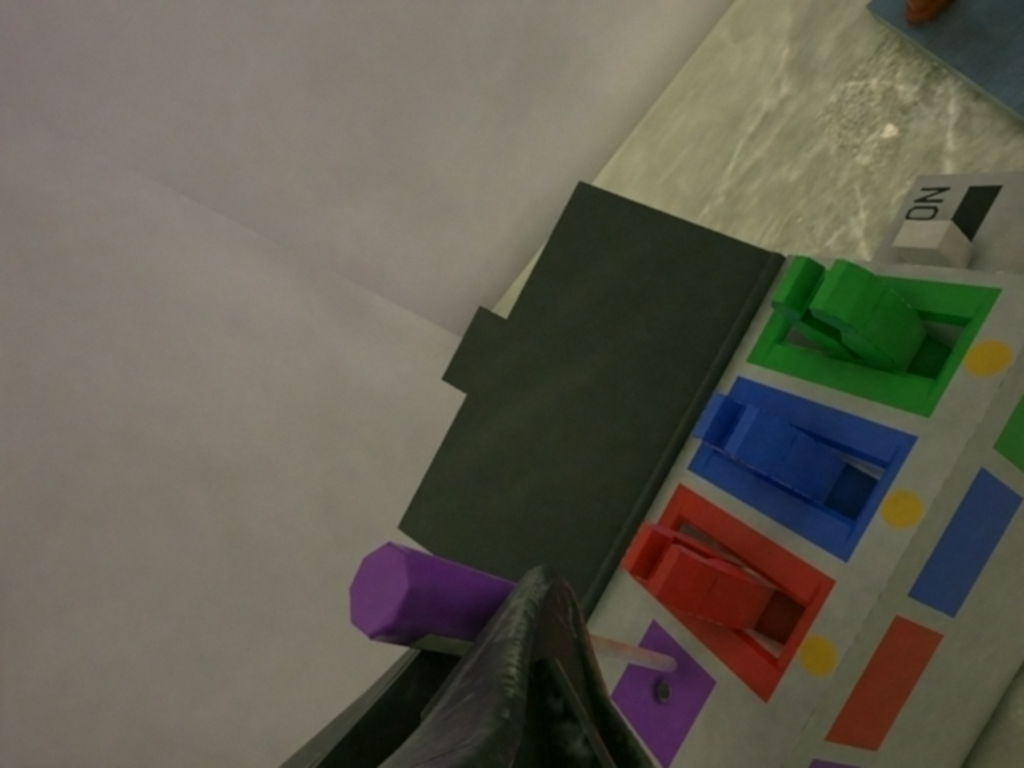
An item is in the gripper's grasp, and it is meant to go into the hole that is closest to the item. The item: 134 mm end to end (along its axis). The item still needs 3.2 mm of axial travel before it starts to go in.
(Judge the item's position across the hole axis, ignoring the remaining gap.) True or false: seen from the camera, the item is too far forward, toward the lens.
True
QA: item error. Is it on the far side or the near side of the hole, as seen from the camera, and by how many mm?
Near side, 8 mm
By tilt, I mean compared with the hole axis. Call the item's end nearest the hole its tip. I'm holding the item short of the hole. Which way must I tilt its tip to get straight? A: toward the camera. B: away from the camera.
A
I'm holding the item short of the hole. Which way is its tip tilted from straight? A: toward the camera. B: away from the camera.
B
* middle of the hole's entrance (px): (659, 690)
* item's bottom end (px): (673, 665)
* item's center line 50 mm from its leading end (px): (599, 646)
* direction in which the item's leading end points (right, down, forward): [0.60, 0.43, 0.68]
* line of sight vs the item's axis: 24°
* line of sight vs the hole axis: 41°
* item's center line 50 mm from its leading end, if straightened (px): (563, 636)
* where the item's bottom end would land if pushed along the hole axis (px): (680, 667)
